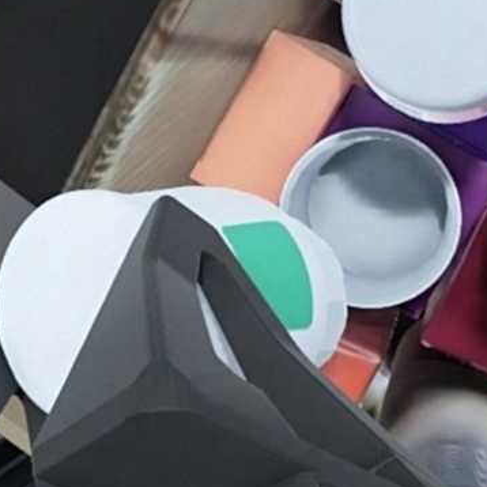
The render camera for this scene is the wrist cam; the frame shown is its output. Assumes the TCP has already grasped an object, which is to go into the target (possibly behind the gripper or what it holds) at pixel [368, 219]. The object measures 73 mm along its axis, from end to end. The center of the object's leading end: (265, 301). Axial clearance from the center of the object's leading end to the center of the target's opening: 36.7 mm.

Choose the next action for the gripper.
Tilt the object's tail end 15° right and 11° down in the image, pivoting on its leading end. Shift the object 21.5 mm right and 16.5 mm up in the image. Then guide it straight in.
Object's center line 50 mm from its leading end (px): (147, 307)
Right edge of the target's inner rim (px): (452, 219)
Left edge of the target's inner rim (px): (286, 217)
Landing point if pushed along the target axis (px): (295, 271)
